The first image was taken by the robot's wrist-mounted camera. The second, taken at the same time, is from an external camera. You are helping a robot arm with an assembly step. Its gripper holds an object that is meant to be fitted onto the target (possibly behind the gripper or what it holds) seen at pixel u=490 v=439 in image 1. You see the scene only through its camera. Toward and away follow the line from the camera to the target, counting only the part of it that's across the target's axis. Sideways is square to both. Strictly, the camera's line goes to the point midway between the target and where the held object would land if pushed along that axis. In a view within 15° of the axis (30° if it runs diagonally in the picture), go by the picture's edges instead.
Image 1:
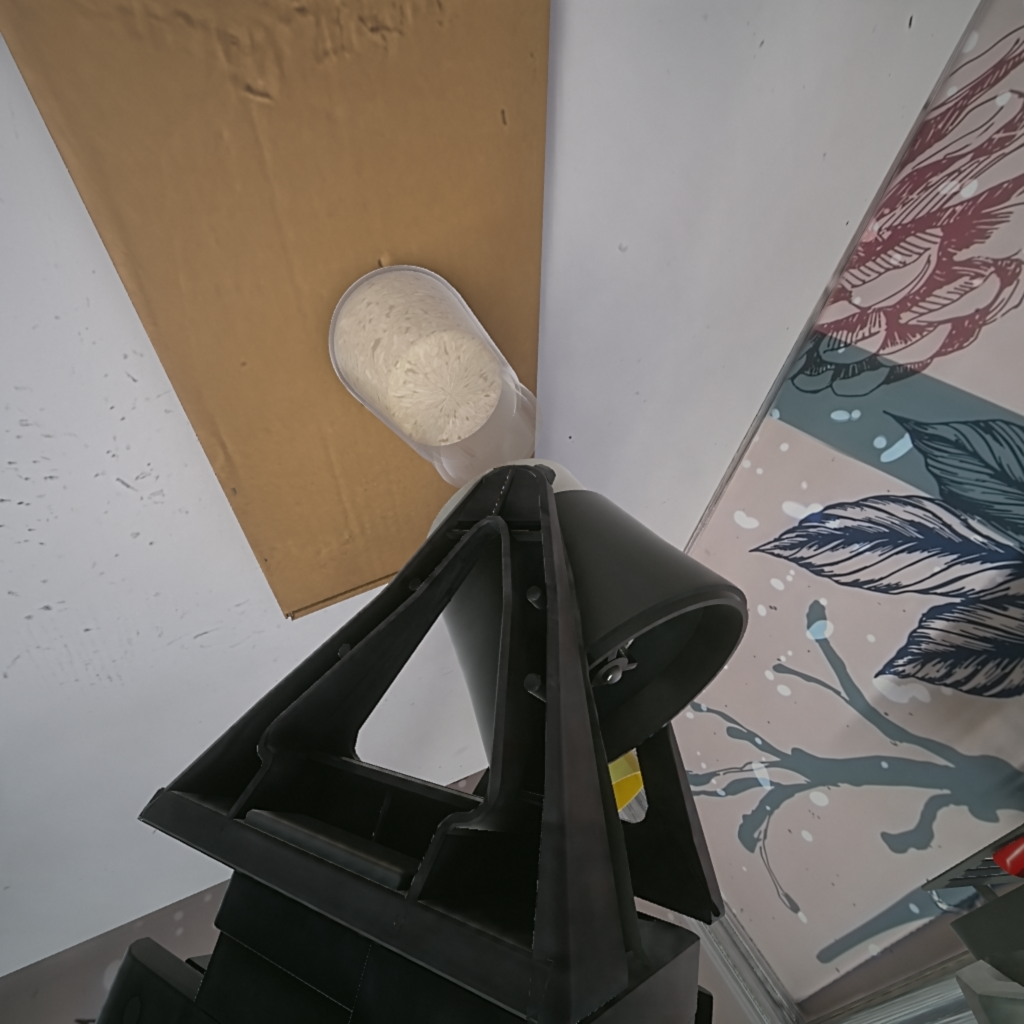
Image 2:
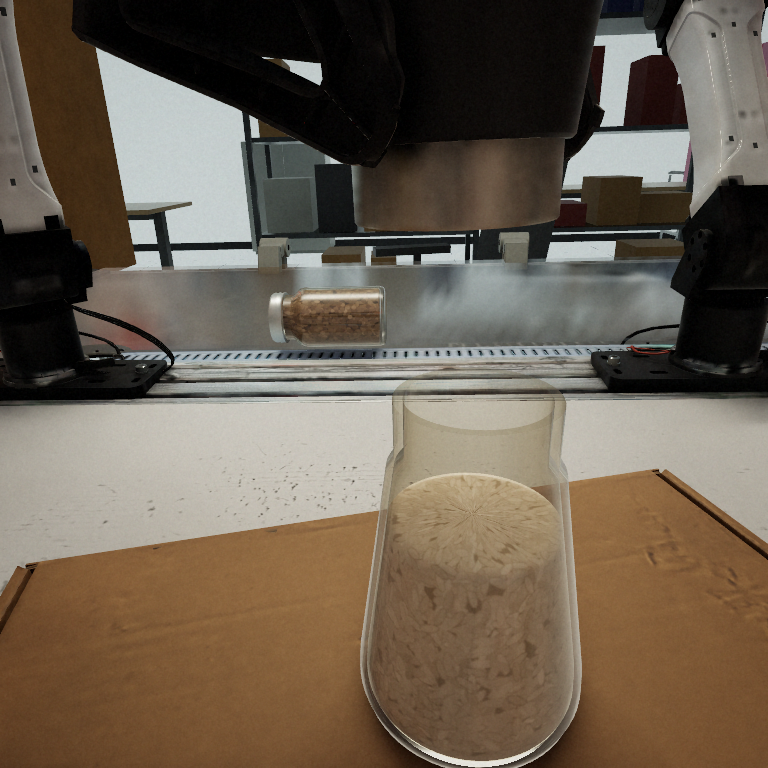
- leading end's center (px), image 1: [505, 530]
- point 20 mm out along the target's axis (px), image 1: [520, 472]
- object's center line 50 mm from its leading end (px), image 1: [616, 680]
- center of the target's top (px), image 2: [477, 396]
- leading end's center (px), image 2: [454, 219]
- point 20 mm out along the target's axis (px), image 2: [480, 313]
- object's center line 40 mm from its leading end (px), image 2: [455, 18]
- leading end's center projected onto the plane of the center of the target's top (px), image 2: [452, 374]
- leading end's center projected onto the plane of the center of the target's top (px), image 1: [447, 455]
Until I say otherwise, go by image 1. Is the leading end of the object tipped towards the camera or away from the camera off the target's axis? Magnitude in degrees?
towards, 1°
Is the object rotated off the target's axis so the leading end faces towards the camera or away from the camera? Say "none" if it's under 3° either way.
none
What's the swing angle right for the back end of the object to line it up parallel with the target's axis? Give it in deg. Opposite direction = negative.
1
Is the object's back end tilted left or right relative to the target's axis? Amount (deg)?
left, 1°
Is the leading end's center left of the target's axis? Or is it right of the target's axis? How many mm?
left, 13.9 mm
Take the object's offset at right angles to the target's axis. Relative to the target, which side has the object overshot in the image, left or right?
Left
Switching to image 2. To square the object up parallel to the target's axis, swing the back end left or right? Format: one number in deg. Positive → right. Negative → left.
1
